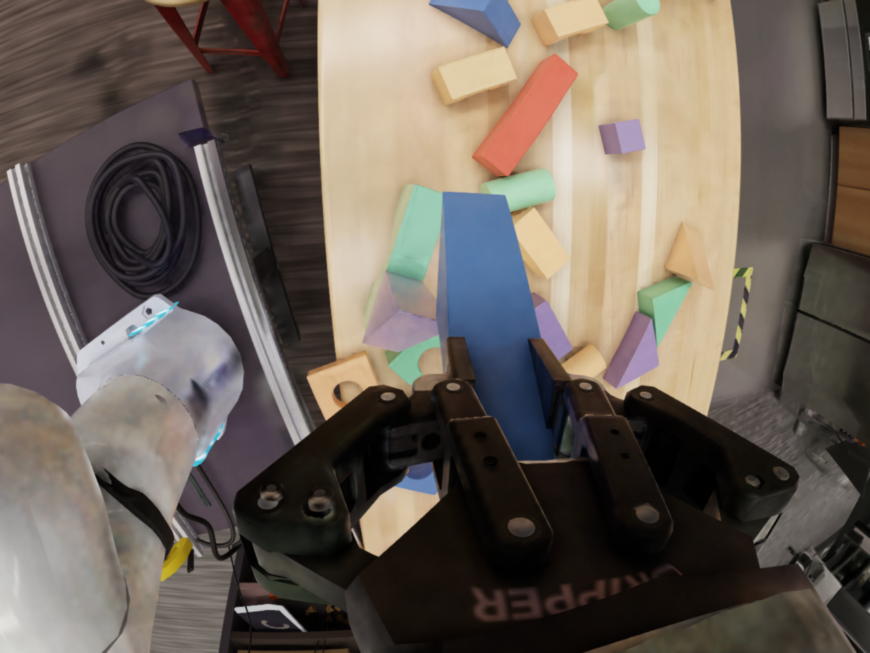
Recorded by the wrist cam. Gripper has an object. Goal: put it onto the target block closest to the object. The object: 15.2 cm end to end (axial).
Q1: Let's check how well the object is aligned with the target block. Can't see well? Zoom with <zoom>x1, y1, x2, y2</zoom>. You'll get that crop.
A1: <zoom>300, 10, 770, 480</zoom>
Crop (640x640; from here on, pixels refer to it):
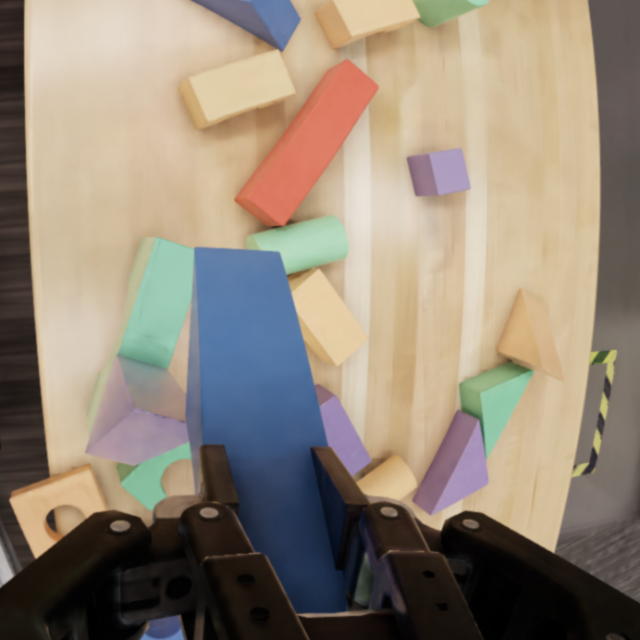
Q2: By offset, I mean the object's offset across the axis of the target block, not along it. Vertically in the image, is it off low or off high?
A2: High
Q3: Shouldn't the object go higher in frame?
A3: No
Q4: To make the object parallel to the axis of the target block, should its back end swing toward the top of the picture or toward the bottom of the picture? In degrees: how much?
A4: Up, 3 degrees
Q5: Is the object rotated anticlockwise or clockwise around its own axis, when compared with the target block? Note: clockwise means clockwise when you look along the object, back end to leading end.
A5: Anticlockwise
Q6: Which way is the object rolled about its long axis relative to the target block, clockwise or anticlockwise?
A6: Anticlockwise
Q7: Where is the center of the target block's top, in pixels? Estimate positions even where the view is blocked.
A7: (162, 303)
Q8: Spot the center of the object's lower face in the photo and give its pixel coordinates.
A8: (231, 335)
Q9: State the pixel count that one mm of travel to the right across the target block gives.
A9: 1.5
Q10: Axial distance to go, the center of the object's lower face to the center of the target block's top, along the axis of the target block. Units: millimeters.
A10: Hard to tell from nearly end-on: about 147 to 189 mm. A side view would settle it.
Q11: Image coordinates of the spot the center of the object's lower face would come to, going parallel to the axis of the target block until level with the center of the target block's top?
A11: (169, 300)
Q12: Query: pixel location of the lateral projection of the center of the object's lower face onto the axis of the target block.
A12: (220, 340)
